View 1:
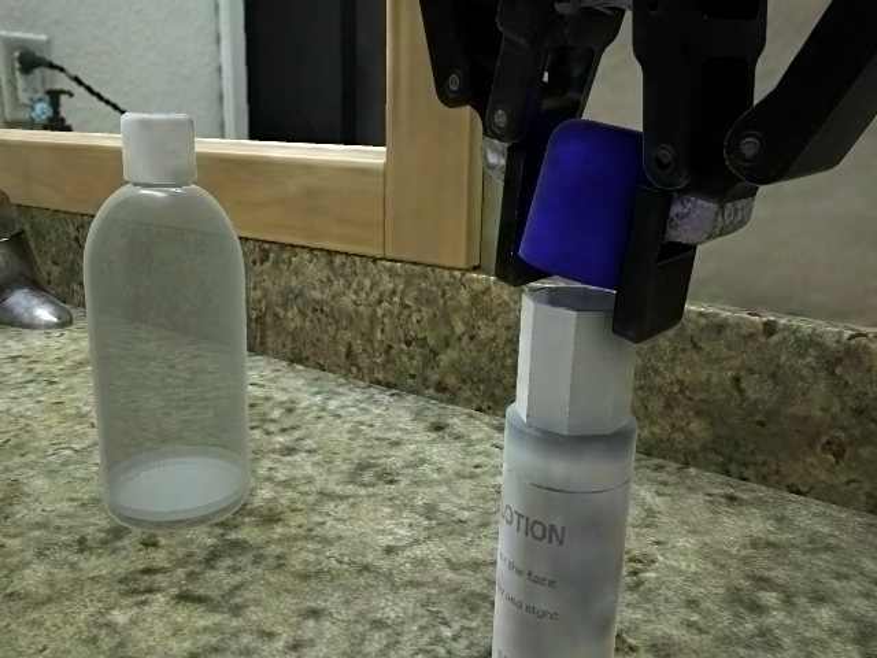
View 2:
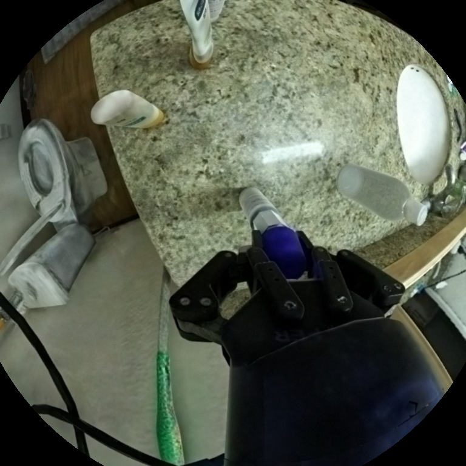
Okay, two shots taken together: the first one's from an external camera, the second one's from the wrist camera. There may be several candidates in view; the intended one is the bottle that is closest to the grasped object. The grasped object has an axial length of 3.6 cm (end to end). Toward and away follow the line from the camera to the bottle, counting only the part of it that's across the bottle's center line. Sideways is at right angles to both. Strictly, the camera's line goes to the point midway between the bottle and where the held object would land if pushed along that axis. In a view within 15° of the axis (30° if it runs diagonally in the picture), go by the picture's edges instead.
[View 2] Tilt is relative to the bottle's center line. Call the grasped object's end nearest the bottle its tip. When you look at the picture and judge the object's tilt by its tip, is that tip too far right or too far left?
The tip is too far right.
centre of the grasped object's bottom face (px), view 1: x=586, y=269
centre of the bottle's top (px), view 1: x=581, y=297
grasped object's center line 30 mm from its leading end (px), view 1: x=619, y=154
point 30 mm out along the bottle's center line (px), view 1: x=589, y=180
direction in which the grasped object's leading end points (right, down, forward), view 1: [-0.21, 0.93, 0.31]
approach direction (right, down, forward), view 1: [-0.02, 0.97, 0.26]
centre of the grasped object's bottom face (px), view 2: x=278, y=243
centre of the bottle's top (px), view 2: x=276, y=237
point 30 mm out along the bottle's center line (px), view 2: x=288, y=256
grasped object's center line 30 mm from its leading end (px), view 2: x=284, y=267
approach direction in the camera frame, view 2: [-0.12, -0.47, 0.87]
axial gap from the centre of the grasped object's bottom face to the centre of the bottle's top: 0.007 m
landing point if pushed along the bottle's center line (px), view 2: x=276, y=239
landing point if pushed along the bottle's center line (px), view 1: x=584, y=296
